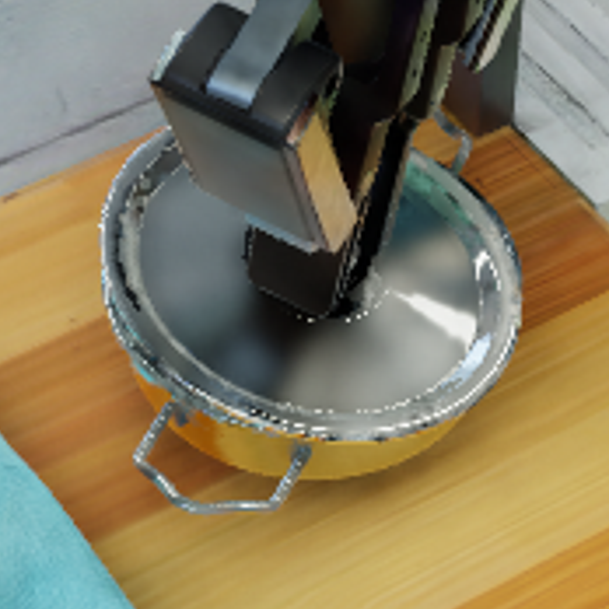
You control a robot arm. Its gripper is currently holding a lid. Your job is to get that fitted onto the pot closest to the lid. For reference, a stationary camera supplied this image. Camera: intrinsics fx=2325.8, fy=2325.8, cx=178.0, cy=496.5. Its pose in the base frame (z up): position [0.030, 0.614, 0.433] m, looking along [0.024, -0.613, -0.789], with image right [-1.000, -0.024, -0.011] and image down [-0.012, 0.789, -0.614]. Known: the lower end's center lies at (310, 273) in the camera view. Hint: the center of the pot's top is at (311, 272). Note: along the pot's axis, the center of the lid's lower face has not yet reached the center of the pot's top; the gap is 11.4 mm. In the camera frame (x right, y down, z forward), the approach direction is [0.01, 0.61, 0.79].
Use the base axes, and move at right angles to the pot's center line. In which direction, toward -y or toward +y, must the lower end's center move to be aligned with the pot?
-y
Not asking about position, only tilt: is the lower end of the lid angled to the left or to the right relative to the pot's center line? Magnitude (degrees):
13.1 deg left
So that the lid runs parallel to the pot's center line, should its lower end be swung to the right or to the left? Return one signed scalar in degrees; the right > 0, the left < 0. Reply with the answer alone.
+13.1
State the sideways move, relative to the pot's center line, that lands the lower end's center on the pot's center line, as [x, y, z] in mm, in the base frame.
[-1.0, -11.1, 0.0]
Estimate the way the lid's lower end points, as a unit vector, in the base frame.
[0.22, -0.04, -0.97]
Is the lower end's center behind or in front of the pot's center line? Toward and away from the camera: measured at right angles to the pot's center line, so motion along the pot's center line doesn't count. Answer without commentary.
In front
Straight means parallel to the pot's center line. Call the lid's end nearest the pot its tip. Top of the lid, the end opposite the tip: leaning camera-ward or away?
Camera-ward
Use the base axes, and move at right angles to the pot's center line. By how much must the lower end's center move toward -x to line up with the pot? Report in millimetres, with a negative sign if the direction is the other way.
+1.0
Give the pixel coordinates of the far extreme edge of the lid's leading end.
(317, 140)
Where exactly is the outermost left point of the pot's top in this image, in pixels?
(101, 262)
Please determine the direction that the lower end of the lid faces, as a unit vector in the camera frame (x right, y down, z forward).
[-0.21, 0.56, 0.80]
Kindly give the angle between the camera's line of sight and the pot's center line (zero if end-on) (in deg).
43.4
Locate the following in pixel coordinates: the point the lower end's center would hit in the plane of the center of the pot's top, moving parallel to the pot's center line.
(308, 306)
